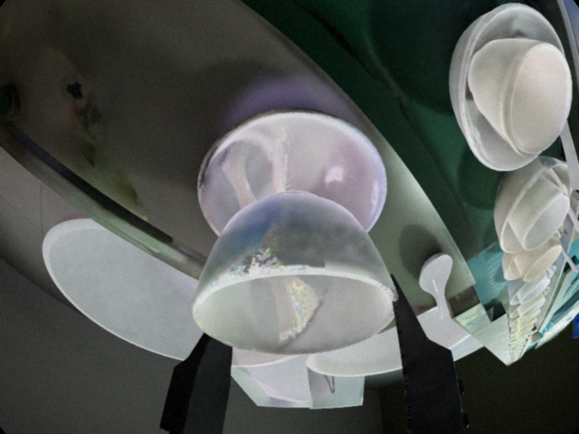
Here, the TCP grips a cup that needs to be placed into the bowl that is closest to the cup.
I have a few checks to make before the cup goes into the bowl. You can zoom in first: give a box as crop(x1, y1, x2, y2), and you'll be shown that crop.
crop(80, 50, 400, 370)
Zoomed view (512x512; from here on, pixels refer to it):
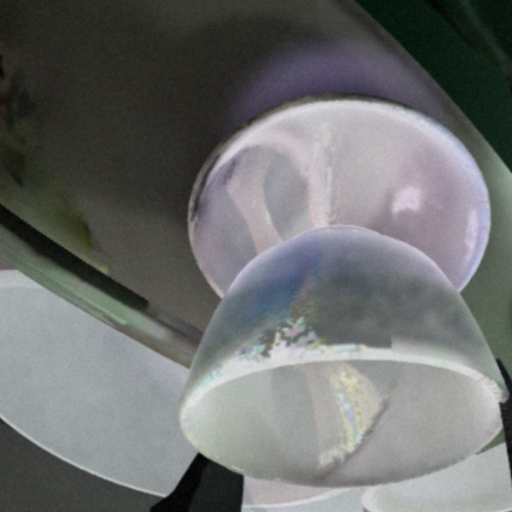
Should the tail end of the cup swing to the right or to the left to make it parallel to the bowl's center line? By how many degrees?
0 degrees
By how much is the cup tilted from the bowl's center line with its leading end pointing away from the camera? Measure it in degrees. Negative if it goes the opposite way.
-1
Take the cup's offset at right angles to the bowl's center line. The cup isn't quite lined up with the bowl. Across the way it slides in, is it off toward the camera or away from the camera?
away
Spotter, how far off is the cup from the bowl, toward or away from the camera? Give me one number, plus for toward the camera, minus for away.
-9.3 mm
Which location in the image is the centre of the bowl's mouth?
x=340, y=247
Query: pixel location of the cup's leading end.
x=338, y=282
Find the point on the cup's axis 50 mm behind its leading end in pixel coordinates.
x=345, y=446
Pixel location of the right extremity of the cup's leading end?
x=410, y=278
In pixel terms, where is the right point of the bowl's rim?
x=481, y=242
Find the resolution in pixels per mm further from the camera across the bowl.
2.8
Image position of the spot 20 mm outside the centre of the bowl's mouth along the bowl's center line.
x=342, y=297
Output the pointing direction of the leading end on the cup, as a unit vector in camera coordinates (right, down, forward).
[-0.02, -0.67, 0.74]
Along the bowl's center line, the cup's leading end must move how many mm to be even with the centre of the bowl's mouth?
4.3 mm
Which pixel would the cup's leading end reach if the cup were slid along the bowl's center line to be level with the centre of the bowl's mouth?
x=338, y=272
